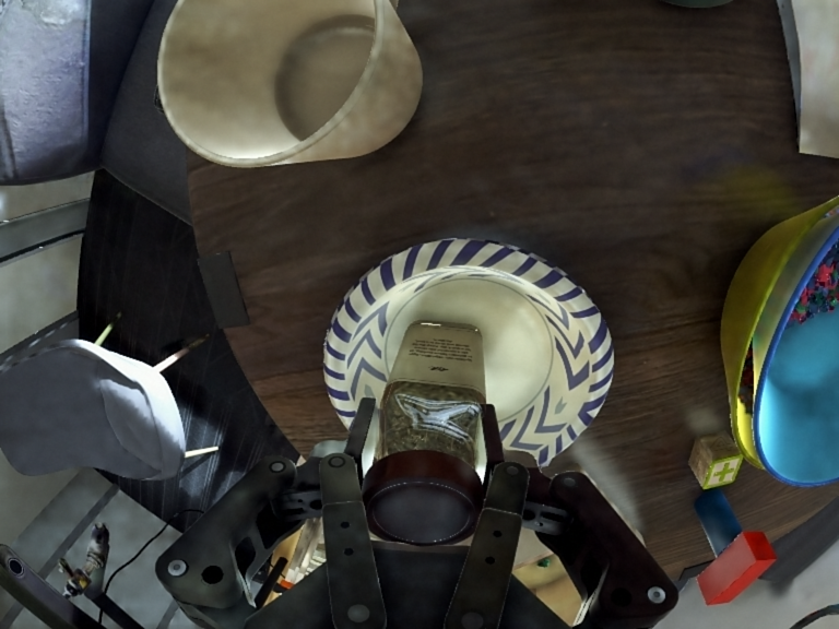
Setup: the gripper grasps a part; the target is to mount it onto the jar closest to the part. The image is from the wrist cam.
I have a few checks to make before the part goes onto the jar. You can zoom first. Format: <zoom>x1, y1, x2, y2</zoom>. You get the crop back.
<zoom>310, 340, 520, 550</zoom>
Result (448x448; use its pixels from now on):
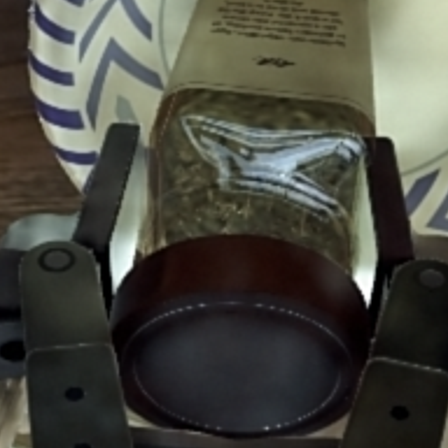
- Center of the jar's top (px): (242, 297)
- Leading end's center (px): (239, 320)
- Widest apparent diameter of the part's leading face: 255 px
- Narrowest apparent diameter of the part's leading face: 160 px
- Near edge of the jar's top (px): (254, 218)
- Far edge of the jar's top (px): (231, 362)
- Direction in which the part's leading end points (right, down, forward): [0.05, -0.43, 0.90]
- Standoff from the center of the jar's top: 6.2 mm
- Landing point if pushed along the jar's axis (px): (243, 295)

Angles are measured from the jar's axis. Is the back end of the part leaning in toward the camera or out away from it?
away

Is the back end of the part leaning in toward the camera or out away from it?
away

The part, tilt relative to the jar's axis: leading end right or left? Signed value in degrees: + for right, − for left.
-4

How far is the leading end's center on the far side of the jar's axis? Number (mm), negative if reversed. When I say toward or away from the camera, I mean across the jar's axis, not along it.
-0.5
